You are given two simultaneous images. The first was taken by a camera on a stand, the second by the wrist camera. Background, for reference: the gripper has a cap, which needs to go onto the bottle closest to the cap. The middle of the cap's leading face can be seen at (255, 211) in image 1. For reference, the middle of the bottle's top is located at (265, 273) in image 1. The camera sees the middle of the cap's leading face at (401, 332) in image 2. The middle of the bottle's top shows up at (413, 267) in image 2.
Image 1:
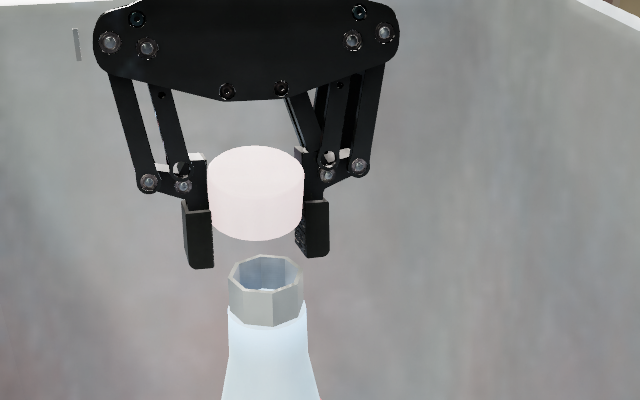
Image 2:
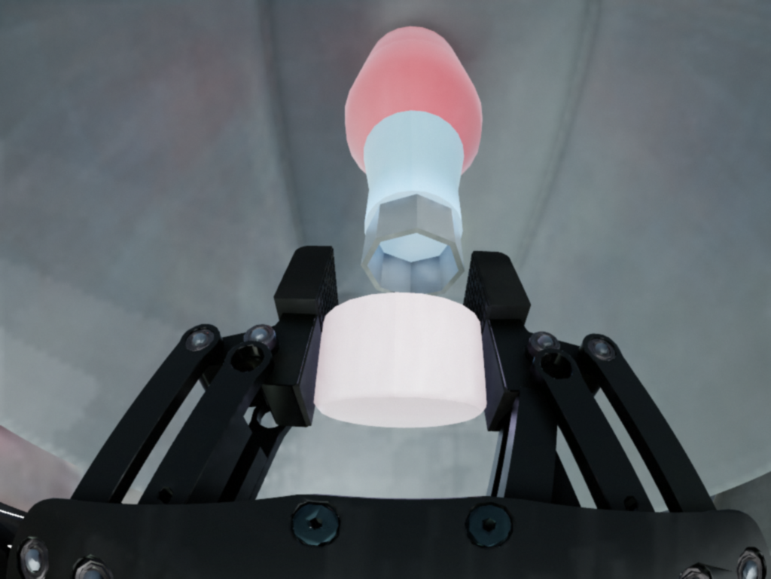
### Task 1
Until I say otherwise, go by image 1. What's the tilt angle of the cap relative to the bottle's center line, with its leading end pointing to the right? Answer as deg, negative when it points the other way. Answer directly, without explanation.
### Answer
-3
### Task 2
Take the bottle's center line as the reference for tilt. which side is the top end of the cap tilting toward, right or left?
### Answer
right
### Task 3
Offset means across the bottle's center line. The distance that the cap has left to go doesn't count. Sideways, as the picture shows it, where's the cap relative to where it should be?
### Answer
Too far left
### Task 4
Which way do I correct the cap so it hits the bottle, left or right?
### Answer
right
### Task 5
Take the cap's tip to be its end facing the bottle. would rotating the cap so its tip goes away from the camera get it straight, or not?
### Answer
no
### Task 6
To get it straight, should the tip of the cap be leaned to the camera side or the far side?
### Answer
Lean it 9° to the camera side.
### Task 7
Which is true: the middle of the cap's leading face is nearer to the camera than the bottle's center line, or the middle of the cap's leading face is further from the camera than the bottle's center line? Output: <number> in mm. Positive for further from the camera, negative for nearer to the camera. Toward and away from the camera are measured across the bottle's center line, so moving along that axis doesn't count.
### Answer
+3
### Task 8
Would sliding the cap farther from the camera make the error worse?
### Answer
Yes
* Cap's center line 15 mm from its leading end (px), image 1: (255, 172)
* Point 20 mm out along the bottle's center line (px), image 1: (263, 218)
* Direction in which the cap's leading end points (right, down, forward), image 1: [-0.06, 0.82, 0.58]
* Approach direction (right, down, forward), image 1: [0.00, 0.89, 0.45]
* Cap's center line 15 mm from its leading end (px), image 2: (400, 410)
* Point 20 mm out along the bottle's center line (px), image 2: (411, 340)
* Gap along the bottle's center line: 21 mm
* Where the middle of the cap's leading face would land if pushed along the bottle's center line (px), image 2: (404, 255)
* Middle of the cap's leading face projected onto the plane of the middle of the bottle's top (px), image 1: (257, 267)
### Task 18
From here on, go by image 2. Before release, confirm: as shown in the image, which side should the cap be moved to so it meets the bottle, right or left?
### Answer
Right
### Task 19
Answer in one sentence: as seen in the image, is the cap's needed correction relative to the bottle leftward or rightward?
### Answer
Its needed correction is rightward.
